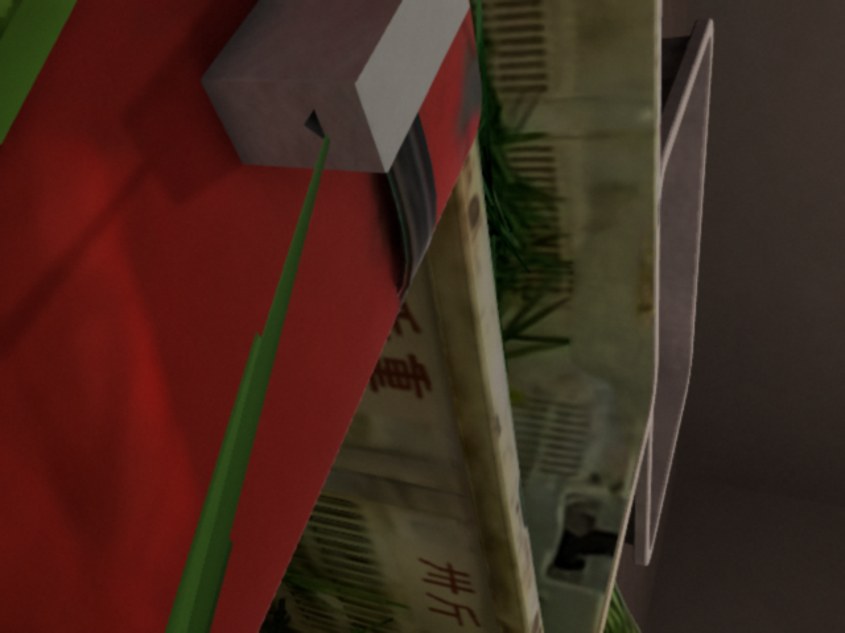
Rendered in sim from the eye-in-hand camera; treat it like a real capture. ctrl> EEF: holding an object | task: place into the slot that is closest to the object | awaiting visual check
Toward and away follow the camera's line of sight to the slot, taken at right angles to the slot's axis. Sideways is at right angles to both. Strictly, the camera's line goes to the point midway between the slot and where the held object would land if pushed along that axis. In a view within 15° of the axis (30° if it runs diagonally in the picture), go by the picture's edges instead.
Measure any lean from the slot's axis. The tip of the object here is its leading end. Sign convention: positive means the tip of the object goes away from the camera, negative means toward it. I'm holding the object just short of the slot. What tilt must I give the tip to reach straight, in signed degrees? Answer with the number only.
-8
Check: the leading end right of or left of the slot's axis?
right
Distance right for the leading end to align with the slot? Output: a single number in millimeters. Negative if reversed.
-2.8
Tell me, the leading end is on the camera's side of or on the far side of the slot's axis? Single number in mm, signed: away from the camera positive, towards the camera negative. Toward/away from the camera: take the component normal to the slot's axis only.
-3.7
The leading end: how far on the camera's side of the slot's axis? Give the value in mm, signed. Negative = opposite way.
3.7
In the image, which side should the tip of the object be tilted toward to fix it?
Right
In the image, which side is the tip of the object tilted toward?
Left
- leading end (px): [327, 136]
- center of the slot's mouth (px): [312, 125]
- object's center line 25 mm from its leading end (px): [291, 256]
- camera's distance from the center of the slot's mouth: 14.2 cm
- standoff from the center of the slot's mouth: 3.5 mm
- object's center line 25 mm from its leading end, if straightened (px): [258, 257]
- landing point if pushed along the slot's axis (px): [335, 121]
